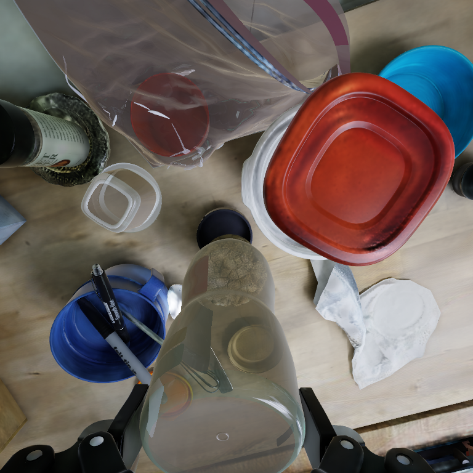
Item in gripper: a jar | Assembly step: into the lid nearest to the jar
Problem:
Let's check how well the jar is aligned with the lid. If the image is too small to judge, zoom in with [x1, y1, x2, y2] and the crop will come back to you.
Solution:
[110, 180, 370, 440]
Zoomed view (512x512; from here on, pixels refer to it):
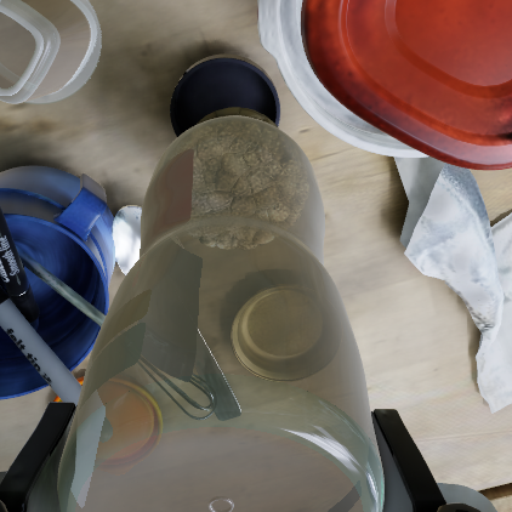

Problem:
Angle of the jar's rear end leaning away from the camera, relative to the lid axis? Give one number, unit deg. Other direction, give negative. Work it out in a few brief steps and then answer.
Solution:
If it were straight, the jar would be seen about 19° from end-on
It's seen about 27° from end-on
Its rear end leans 27 - 19 = 8° away from the camera, so its leading end points toward the camera
=> +8

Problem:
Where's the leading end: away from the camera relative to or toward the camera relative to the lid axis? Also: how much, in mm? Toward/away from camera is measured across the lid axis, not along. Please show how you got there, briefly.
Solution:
Leading end at [236, 153], lid at [225, 112]
Gap along the axis ≈ 17.6 mm
Pushed straight in, it lands at [236, 144]
Its miss has a component of 30.8 px away from the camera
Scale that way ≈ 1.64 px/mm
Offset = 30.8 / 1.64 = 18.8 mm
=> away, 18.8 mm

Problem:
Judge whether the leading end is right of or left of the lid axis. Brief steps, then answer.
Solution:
Leading end at [236, 153], lid at [225, 112]
Gap along the axis ≈ 17.6 mm
Pushed straight in, it lands at [236, 144]
Its miss has a component of 13.2 px right
Scale that way ≈ 1.71 px/mm
Offset = 13.2 / 1.71 = 7.7 mm
=> right
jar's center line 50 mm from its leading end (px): [234, 202]
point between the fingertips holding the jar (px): [224, 415]
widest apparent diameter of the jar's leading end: 101 px
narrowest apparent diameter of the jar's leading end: 90 px
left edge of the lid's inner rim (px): [173, 109]
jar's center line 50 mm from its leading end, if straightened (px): [235, 188]
